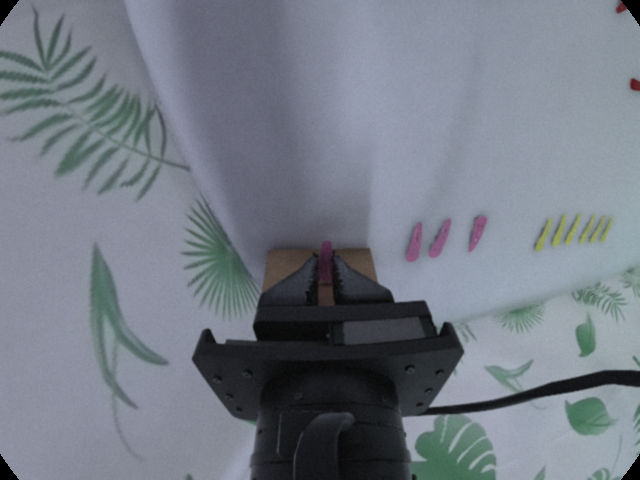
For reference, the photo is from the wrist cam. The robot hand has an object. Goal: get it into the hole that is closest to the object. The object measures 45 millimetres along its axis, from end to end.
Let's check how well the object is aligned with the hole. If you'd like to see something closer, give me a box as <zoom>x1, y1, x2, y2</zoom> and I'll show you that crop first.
<zoom>300, 220, 400, 320</zoom>
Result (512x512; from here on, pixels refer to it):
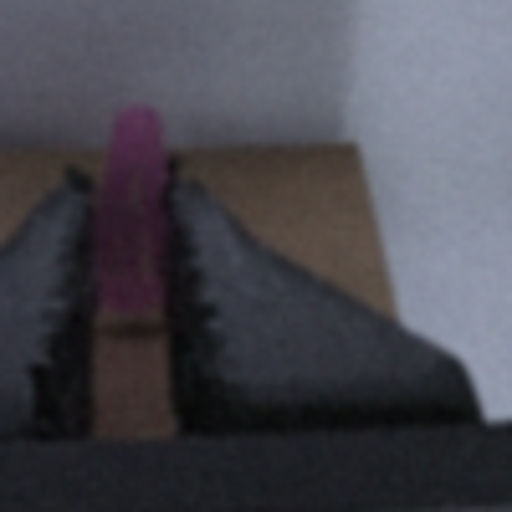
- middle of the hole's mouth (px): [127, 332]
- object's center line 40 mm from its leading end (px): [137, 141]
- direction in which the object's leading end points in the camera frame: [-0.01, 0.64, 0.77]
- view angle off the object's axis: 30.8 degrees
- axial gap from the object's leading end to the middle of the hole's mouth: 7.1 mm
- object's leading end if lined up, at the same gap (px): [127, 300]
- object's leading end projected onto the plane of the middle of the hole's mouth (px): [128, 343]
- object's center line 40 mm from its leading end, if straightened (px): [130, 99]
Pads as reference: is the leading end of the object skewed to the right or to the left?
left
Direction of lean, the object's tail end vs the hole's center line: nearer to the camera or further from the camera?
nearer
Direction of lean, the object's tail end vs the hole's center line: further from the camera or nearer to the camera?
nearer
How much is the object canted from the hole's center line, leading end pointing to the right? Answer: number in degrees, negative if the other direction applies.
-1.3
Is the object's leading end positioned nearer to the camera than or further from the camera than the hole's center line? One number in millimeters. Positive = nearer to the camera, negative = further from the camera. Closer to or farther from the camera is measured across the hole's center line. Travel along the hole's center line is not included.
2.2
